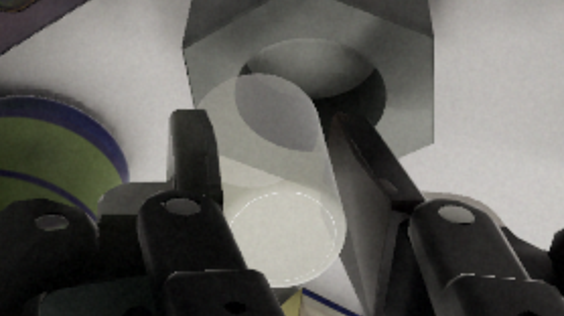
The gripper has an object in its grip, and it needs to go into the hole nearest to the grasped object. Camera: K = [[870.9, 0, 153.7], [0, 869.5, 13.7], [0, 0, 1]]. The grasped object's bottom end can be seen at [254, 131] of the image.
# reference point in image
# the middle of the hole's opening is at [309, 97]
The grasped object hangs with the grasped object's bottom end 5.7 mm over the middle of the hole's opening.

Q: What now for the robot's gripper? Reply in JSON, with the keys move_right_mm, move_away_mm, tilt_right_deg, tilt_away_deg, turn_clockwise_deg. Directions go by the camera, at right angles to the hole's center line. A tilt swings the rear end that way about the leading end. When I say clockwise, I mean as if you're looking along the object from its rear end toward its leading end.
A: {"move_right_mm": 10.7, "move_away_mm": -5.4, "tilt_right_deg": -11, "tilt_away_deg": 14, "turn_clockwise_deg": 0}

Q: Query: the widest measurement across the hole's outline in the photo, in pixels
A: 152 px

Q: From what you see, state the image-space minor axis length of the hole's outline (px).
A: 113 px

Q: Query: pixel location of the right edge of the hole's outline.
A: [386, 103]

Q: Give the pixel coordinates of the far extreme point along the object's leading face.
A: [254, 187]

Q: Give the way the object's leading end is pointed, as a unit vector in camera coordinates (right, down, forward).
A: [-0.03, -0.38, 0.93]

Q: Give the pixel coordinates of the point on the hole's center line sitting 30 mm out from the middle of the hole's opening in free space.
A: [306, 208]

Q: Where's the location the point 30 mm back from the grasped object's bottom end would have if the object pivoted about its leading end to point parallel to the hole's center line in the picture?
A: [243, 247]

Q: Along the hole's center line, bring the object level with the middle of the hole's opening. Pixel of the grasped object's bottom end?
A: [256, 113]

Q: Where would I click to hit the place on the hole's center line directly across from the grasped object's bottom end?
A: [308, 116]
